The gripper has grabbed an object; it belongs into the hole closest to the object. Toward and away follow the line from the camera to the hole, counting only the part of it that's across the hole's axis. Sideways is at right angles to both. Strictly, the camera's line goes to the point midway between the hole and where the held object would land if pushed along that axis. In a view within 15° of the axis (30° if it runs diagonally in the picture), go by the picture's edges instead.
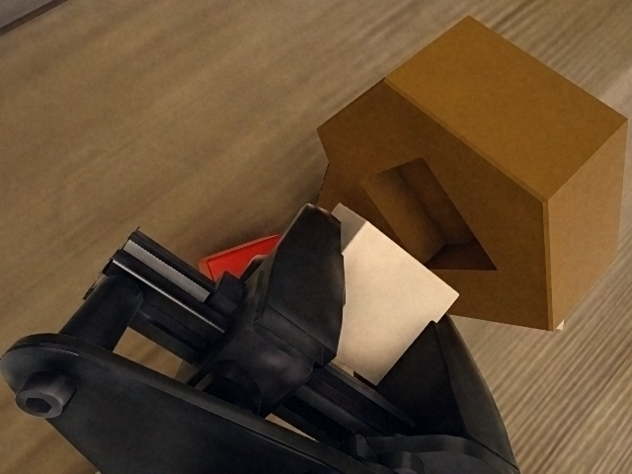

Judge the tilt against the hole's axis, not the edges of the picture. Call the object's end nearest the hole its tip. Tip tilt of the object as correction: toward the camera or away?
As correction, the tip should be tilted 23.1° away from the camera.
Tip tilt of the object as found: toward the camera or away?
As found, the tip is tilted 23.1° toward the camera.
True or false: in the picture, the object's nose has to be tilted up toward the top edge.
False
